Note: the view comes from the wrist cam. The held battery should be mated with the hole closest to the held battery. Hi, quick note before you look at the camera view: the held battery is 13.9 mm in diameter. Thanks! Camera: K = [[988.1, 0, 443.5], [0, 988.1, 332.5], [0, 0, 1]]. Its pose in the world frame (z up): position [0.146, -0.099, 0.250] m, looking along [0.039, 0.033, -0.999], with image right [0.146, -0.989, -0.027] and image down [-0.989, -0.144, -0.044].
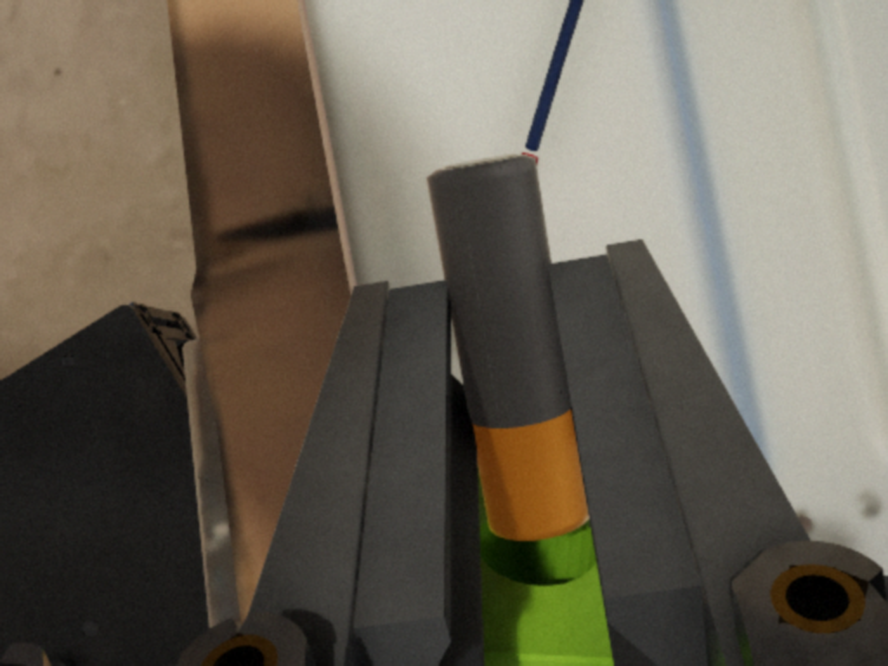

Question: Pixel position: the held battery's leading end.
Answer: [541, 530]
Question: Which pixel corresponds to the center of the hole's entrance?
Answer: [537, 543]
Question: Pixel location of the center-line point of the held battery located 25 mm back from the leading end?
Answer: [512, 354]
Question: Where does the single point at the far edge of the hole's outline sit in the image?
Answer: [540, 506]
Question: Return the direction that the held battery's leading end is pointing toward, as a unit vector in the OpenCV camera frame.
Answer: [0.18, 0.96, 0.21]
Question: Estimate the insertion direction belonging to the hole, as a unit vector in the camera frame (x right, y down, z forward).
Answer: [-0.02, 0.88, 0.47]
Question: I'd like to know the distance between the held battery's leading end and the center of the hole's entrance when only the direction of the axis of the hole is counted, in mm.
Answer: 2.7
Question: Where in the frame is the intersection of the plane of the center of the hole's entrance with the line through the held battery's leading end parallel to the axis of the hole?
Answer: [540, 545]
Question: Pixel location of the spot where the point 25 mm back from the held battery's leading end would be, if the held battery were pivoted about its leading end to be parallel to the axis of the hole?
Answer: [553, 371]
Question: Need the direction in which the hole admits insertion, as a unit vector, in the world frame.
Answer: [-0.86, -0.10, -0.50]
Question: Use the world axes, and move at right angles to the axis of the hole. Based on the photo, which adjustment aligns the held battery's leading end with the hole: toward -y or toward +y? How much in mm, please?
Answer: 0.4 mm +y
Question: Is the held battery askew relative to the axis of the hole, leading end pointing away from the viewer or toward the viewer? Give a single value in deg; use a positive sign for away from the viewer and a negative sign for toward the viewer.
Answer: -14.0
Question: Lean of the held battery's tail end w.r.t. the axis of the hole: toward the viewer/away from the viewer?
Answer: Away
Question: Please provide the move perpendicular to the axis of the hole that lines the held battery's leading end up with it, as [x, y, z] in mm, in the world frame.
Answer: [0.1, 0.4, -0.3]
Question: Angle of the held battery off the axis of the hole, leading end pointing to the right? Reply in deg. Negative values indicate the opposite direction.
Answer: +12.9
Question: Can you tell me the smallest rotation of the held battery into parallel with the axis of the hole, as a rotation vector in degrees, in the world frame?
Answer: [8, -14, -10]
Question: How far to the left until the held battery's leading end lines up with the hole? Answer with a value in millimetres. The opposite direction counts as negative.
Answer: +0.4
